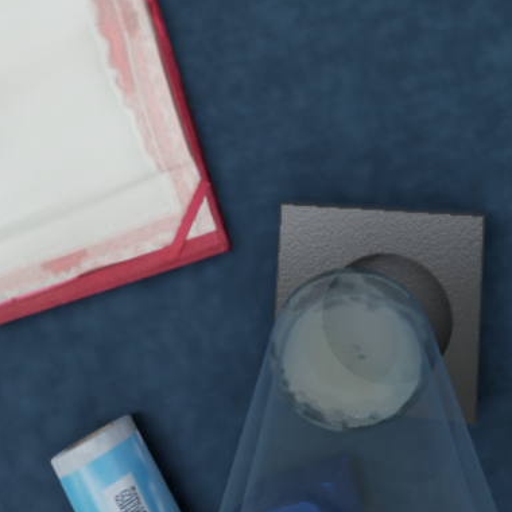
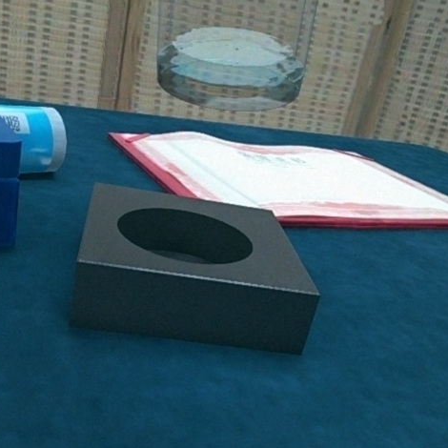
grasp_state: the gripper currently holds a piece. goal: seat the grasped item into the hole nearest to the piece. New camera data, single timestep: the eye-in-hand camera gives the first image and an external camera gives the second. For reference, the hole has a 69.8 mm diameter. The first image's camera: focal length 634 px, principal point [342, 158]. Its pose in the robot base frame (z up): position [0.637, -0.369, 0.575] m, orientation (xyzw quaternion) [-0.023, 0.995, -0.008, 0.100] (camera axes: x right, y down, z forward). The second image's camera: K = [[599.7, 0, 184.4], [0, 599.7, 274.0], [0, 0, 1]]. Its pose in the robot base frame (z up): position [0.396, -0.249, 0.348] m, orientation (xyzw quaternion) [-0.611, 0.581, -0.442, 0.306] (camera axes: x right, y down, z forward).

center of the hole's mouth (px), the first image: [385, 318]
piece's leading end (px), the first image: [351, 343]
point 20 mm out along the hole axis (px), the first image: [380, 327]
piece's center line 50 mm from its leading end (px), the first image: [354, 403]
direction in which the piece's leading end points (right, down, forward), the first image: [0.00, -0.12, 0.99]
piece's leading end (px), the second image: [228, 83]
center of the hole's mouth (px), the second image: [185, 233]
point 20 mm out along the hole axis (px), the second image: [193, 196]
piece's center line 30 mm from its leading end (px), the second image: [235, 15]
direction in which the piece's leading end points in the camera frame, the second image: [-0.07, 0.79, 0.61]
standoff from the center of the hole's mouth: 75.1 mm
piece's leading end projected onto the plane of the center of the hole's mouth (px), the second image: [196, 232]
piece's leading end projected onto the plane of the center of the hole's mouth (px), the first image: [377, 306]
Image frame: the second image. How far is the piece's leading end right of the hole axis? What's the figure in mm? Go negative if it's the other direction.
5.4
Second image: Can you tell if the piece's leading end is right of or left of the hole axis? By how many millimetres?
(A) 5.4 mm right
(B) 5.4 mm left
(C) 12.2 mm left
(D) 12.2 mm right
A
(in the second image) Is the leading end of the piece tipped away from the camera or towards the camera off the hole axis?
away
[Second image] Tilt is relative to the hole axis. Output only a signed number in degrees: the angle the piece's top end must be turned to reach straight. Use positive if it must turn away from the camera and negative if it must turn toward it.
13
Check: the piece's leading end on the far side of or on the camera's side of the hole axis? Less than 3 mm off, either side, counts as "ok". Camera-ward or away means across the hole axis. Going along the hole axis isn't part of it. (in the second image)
far side
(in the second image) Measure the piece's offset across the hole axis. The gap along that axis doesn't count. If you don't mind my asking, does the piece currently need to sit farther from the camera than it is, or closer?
closer
